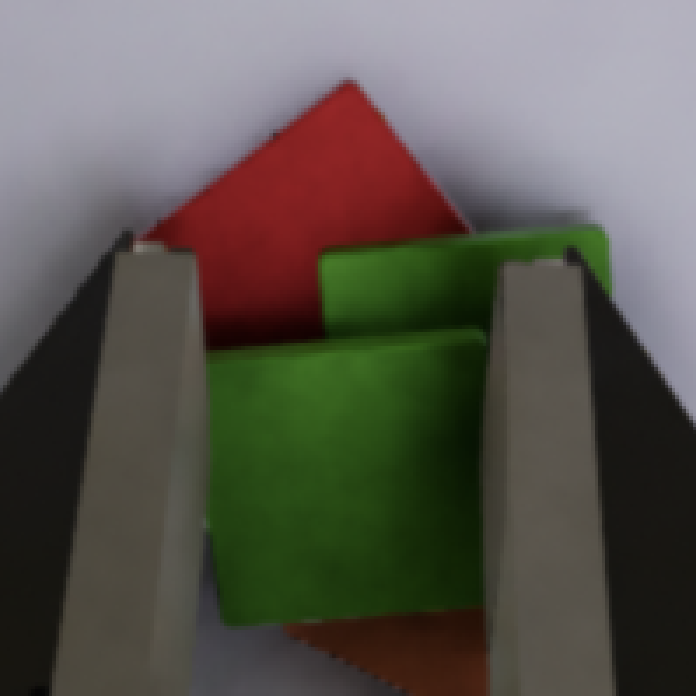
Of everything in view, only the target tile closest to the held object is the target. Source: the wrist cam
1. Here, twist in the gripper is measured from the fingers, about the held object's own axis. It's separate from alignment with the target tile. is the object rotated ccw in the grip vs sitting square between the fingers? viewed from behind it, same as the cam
yes
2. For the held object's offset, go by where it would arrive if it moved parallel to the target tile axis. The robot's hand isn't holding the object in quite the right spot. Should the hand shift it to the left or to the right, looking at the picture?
It should shift it to the right.
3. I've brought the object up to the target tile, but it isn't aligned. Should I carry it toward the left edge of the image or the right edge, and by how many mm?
The right edge, 11.6 mm
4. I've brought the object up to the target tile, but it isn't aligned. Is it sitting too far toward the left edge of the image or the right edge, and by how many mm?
The left edge, 11.6 mm
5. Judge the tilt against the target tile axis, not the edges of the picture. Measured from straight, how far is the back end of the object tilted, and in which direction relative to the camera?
6°, away from the camera
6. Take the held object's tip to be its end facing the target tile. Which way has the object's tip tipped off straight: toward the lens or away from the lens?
Toward the lens, by 6°.
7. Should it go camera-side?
Yes.
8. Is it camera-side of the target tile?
No.
